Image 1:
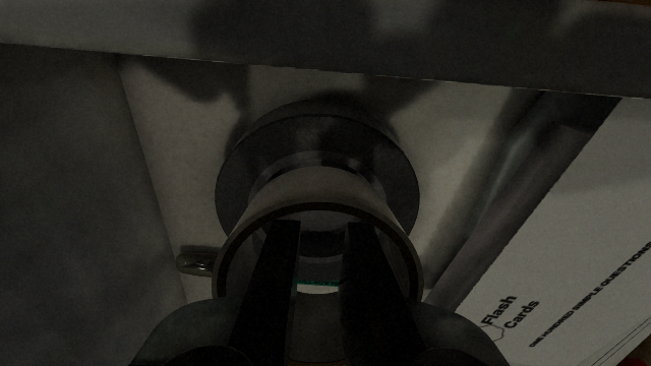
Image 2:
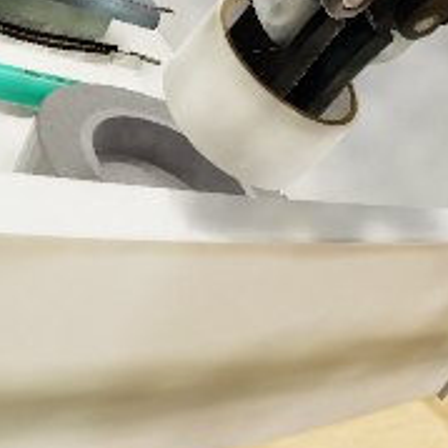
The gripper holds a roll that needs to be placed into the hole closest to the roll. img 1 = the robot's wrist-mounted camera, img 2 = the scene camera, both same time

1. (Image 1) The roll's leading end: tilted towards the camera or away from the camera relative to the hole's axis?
away
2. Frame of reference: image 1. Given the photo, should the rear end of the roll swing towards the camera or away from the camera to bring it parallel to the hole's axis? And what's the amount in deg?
13° away
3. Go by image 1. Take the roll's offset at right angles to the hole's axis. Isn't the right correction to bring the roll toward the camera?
No
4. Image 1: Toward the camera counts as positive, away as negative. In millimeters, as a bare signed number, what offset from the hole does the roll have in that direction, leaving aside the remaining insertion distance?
10.6
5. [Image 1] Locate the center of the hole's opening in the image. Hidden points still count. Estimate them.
[317, 214]
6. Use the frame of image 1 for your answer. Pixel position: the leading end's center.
[318, 239]
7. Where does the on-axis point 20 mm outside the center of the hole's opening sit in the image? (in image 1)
[316, 250]
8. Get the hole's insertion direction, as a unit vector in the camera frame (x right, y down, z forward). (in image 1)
[-0.01, -0.51, 0.86]
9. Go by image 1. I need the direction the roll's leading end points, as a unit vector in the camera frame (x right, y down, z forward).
[-0.03, -0.31, 0.95]
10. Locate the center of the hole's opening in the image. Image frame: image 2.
[172, 171]
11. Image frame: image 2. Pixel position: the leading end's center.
[236, 118]
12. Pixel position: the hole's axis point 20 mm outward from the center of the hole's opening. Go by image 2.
[205, 112]
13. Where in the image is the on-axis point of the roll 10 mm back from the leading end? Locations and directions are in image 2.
[259, 92]
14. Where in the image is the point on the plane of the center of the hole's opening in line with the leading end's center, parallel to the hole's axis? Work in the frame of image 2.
[190, 197]
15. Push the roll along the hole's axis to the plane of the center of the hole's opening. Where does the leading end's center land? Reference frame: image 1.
[319, 192]
